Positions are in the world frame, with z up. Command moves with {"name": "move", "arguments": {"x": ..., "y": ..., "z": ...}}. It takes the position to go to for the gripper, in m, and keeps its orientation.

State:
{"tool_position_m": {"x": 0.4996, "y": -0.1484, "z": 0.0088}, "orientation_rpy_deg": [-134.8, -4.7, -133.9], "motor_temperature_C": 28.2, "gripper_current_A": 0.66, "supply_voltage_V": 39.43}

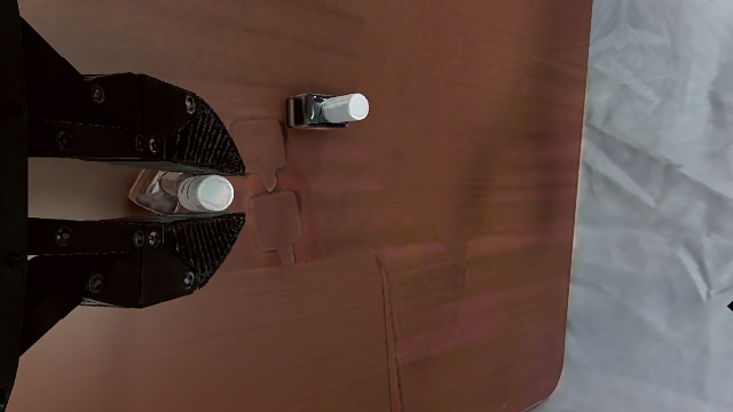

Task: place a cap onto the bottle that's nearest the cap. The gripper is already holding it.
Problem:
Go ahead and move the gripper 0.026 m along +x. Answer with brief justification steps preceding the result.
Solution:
Now at {"x": 0.4996, "y": -0.1484, "z": 0.0088}
Move by {"x": 0.0260, "y": 0.0000, "z": 0.0000}
x: 0.4996 + 0.0260 = 0.5256
y: -0.1484 + 0.0000 = -0.1484
z: 0.0088 + 0.0000 = 0.0088
=> {"name": "move", "arguments": {"x": 0.5256, "y": -0.1484, "z": 0.0088}}
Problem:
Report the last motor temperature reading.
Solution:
28.2 C
